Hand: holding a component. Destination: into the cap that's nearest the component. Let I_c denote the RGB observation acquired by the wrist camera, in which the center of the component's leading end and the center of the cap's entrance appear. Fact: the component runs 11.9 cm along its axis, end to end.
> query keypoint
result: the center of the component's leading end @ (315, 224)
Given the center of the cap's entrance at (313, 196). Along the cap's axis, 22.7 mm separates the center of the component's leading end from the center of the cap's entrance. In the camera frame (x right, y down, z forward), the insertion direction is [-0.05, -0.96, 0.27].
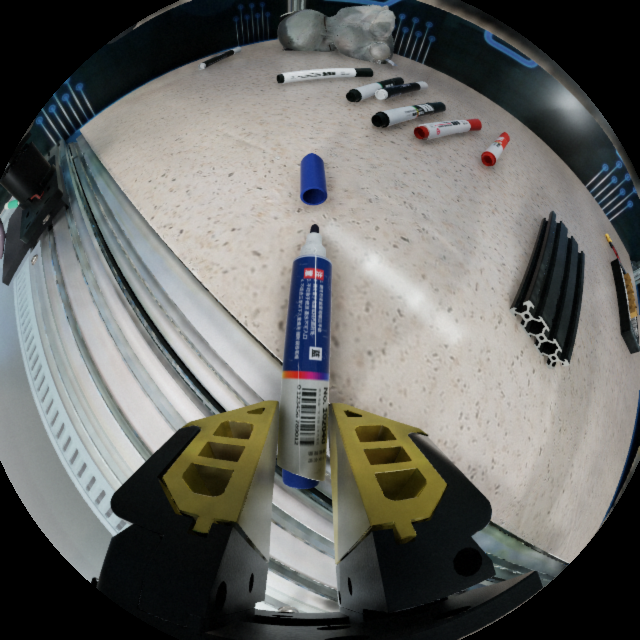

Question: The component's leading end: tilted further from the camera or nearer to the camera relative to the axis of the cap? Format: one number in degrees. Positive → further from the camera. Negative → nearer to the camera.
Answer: 0.3
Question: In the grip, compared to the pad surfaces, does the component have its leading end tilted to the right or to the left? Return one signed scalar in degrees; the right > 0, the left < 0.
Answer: 1.1
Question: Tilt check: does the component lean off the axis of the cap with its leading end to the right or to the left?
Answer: Right
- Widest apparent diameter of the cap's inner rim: 22 px
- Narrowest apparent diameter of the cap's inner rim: 15 px
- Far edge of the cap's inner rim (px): (314, 203)
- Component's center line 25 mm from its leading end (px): (312, 266)
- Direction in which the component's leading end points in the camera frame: [0.04, -0.96, 0.28]
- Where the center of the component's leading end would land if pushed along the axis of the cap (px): (313, 194)
